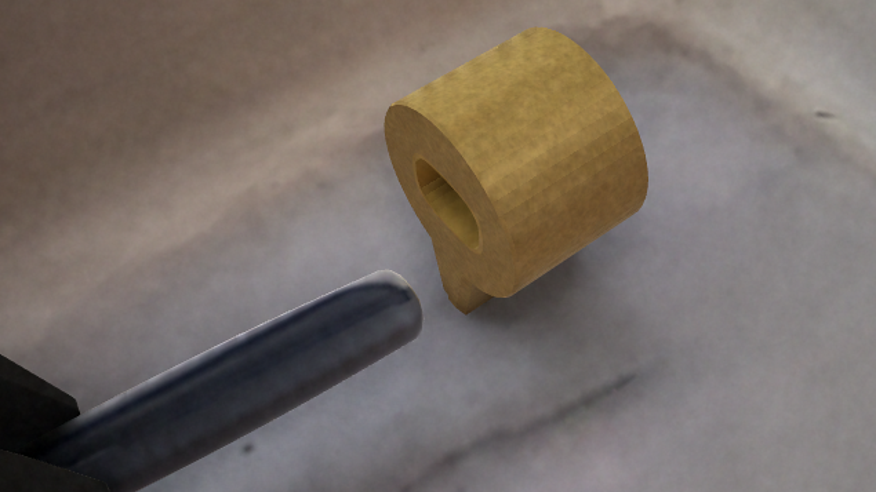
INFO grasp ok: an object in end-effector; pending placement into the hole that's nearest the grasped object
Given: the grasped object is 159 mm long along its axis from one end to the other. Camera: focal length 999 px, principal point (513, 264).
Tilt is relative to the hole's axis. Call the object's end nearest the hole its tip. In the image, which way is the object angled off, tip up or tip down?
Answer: Tip down
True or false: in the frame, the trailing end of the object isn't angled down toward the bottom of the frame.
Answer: True
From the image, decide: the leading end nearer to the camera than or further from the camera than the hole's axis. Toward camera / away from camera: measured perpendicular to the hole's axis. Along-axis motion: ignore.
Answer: Nearer
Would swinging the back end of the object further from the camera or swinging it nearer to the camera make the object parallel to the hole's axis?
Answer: Nearer
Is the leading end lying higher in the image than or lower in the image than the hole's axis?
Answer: Lower
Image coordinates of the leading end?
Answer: (415, 295)
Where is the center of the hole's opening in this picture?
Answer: (446, 203)
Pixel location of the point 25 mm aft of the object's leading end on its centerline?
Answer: (270, 370)
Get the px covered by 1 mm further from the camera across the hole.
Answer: 1.9
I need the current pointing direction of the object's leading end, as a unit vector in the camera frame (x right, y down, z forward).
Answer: [0.86, -0.45, 0.23]
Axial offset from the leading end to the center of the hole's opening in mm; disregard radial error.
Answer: 14 mm
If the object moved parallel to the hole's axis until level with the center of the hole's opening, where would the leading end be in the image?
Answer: (484, 251)
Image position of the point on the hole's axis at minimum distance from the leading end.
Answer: (377, 245)
